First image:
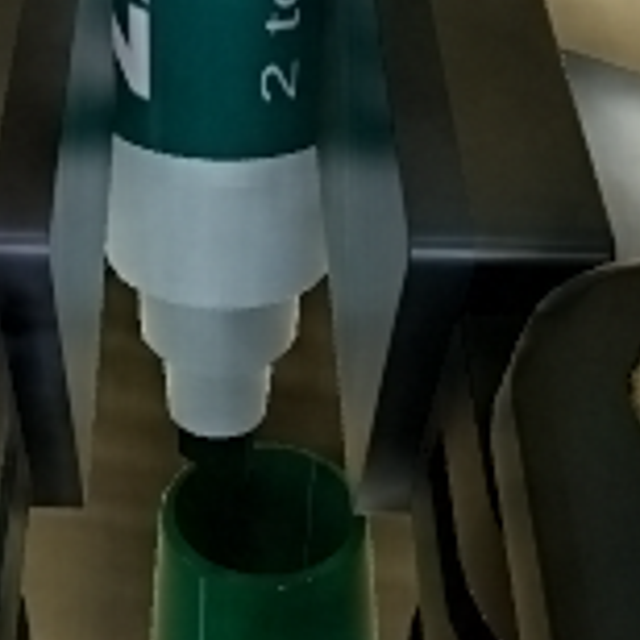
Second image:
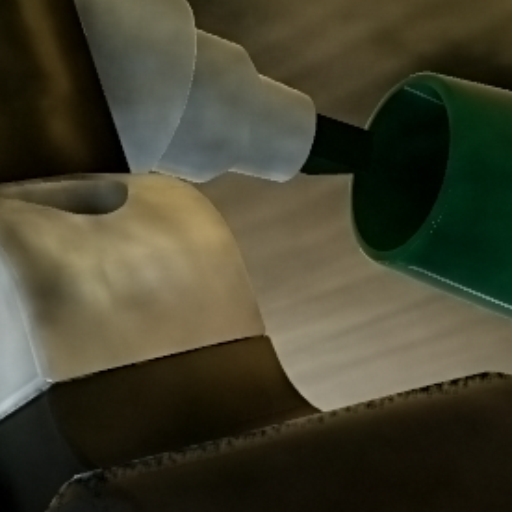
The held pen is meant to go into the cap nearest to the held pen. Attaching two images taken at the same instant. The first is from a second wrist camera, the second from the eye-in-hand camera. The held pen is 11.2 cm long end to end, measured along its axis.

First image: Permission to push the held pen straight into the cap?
No. Shift the held pen 2.6 mm right. Then guide it straight in.
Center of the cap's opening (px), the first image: (263, 507)
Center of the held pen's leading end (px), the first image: (229, 474)
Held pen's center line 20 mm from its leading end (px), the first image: (234, 241)
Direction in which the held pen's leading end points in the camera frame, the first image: [-0.01, 0.94, 0.35]
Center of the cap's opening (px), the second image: (399, 166)
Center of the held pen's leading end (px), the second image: (361, 156)
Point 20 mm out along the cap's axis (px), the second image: (176, 93)
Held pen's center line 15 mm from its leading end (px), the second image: (199, 102)
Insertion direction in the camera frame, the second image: [0.90, 0.33, 0.29]
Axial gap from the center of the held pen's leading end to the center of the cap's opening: 1.9 mm
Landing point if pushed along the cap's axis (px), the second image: (381, 162)
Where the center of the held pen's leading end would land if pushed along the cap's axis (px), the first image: (229, 494)
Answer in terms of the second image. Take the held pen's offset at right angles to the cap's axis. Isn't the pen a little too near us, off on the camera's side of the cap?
No
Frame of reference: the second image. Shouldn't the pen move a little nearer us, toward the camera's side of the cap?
Yes
